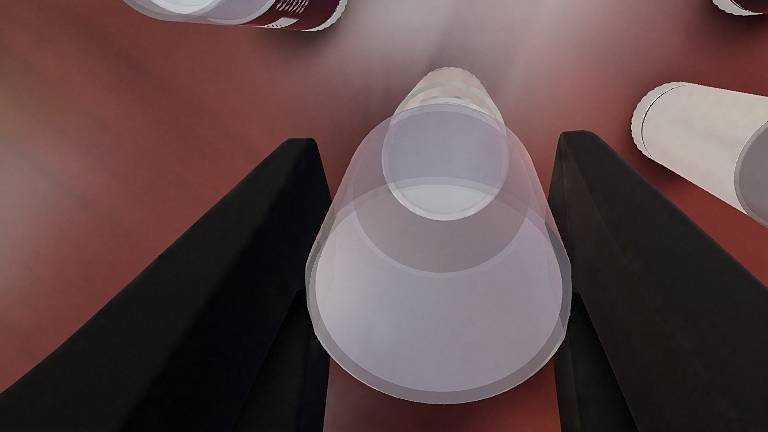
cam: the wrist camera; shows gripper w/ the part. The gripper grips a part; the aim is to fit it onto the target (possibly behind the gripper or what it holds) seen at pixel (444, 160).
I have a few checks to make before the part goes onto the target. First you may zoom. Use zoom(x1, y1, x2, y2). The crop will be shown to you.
zoom(270, 42, 660, 432)
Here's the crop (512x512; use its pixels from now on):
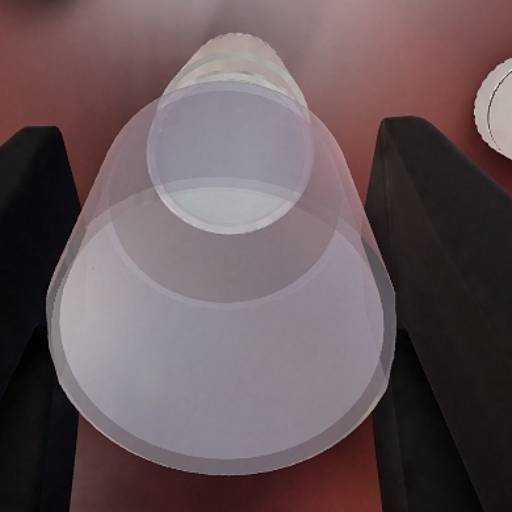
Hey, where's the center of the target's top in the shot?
(229, 155)
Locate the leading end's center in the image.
(222, 203)
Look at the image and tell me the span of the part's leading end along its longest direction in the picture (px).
253
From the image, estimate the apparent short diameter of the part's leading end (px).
230
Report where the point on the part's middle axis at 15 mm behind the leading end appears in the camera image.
(220, 277)
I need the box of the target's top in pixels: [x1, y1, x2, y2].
[147, 70, 314, 234]
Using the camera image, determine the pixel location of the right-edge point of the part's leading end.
(351, 207)
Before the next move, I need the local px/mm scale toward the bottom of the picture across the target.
7.4
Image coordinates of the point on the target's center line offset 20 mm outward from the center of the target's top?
(226, 191)
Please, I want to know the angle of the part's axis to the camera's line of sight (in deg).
24
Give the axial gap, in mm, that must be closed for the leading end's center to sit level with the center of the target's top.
Unclear from nearly end-on: roughly 19 to 30 mm. A side view would settle it.
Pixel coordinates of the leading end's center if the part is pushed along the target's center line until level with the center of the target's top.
(227, 152)
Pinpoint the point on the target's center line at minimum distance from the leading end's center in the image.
(225, 207)
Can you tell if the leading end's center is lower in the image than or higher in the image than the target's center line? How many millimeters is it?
0.3 mm higher
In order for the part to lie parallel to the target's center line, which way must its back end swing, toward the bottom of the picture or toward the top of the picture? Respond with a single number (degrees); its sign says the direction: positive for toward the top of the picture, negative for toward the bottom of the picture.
9
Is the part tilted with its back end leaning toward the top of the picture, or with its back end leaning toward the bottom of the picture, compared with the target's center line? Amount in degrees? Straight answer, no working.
9° down
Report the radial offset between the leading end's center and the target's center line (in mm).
0.4
